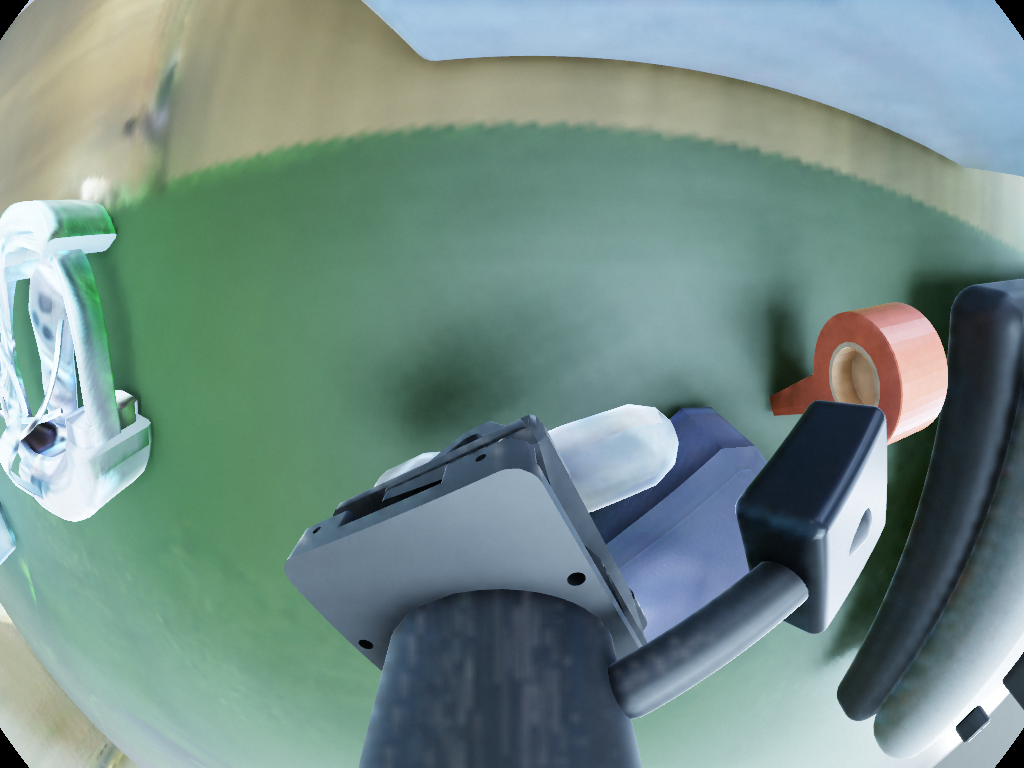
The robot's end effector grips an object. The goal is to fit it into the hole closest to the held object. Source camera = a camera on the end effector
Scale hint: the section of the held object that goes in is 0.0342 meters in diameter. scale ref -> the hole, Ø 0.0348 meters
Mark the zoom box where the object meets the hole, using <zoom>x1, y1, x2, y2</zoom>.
<zoom>470, 180, 970, 680</zoom>
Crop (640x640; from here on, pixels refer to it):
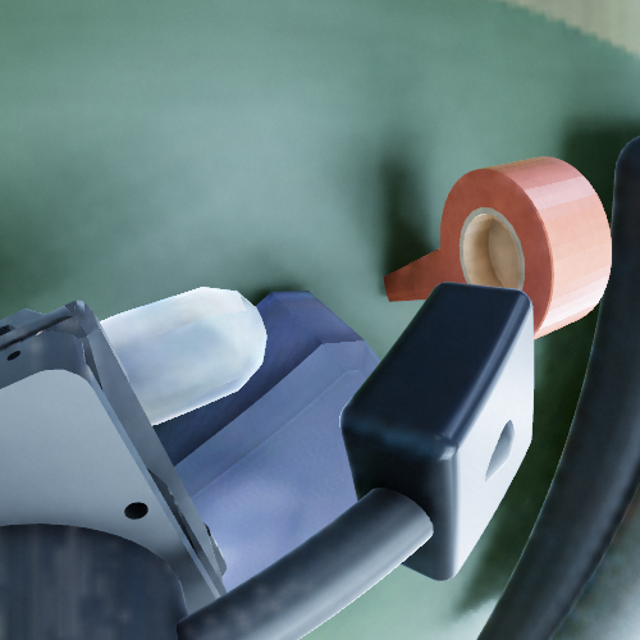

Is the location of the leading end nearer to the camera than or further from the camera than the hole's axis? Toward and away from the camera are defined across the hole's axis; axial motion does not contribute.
Nearer

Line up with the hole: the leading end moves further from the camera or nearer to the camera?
Further

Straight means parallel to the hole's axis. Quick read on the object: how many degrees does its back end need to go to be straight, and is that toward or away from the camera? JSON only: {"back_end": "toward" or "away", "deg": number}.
{"back_end": "toward", "deg": 10}

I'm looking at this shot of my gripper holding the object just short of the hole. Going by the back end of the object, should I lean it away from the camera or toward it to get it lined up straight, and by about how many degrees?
Toward the camera, 10°

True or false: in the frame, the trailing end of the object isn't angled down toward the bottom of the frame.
False

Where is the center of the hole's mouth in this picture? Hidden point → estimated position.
[490, 260]

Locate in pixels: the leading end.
[261, 322]

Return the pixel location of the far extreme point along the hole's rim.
[465, 267]

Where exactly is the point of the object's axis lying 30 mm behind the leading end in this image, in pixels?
[171, 356]

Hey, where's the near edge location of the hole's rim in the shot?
[518, 251]

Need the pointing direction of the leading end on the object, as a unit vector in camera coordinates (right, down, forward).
[0.91, -0.35, -0.20]

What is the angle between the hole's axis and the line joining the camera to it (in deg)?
49°

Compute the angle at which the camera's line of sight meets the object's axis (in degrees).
84°

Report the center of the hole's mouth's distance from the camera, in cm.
22.8 cm

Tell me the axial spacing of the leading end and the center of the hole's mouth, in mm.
101 mm

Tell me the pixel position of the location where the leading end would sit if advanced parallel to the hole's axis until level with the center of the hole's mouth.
[498, 257]

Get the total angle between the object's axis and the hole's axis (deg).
13°
